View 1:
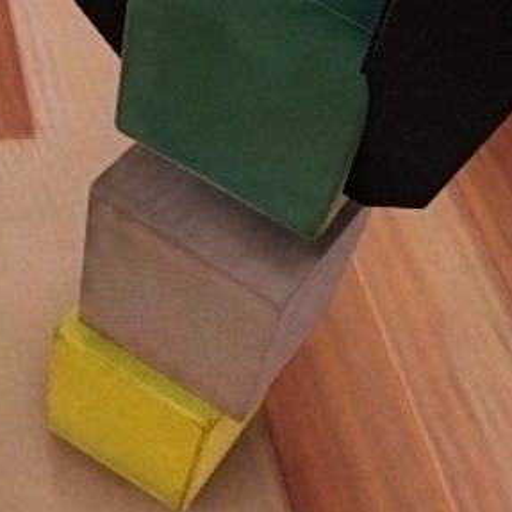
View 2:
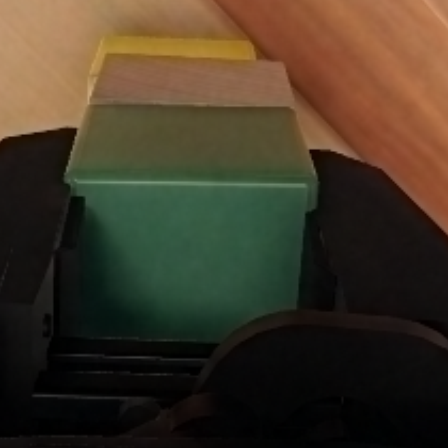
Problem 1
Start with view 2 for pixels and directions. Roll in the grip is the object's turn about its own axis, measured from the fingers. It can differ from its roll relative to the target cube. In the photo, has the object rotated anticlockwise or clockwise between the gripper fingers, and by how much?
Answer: It has rotated 2° anticlockwise between the fingers.
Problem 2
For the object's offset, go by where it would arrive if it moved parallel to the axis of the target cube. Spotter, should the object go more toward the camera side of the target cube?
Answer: No
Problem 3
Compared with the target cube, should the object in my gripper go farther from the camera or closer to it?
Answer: It should go farther from the camera.
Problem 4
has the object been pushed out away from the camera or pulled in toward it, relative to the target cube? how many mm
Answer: pulled in toward the camera, 2.5 mm
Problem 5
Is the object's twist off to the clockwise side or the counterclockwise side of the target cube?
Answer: counterclockwise
